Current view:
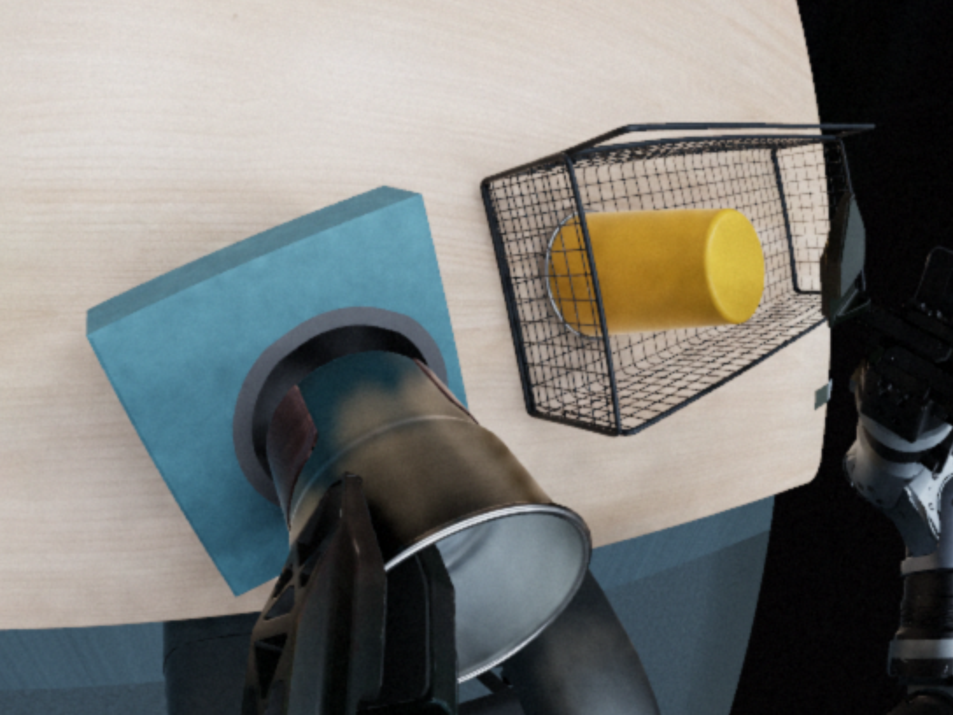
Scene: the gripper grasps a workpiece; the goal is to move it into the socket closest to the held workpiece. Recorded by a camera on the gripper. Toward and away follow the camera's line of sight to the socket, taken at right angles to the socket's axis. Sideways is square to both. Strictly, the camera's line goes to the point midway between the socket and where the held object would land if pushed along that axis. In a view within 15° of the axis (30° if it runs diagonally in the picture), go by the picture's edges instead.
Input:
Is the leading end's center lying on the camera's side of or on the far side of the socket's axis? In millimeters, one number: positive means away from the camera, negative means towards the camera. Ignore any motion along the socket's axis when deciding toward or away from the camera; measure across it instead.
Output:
-0.6
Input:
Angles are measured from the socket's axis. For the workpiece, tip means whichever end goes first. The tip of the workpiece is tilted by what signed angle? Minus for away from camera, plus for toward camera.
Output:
+4°
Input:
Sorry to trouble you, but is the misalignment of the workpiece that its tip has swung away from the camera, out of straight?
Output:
No
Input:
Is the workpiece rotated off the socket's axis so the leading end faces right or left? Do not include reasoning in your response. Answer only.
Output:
right
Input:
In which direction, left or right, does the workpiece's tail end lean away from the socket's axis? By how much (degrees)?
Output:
left, 9°
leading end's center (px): (357, 429)
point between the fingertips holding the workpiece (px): (372, 484)
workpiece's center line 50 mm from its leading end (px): (413, 528)
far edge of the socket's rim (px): (397, 471)
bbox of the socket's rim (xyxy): [252, 325, 433, 501]
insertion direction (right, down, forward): [-0.41, -0.39, 0.82]
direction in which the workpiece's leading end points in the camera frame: [-0.33, -0.52, 0.79]
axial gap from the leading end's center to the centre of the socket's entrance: 10.0 mm
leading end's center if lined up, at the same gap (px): (359, 429)
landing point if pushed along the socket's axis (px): (346, 417)
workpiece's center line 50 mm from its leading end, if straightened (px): (428, 506)
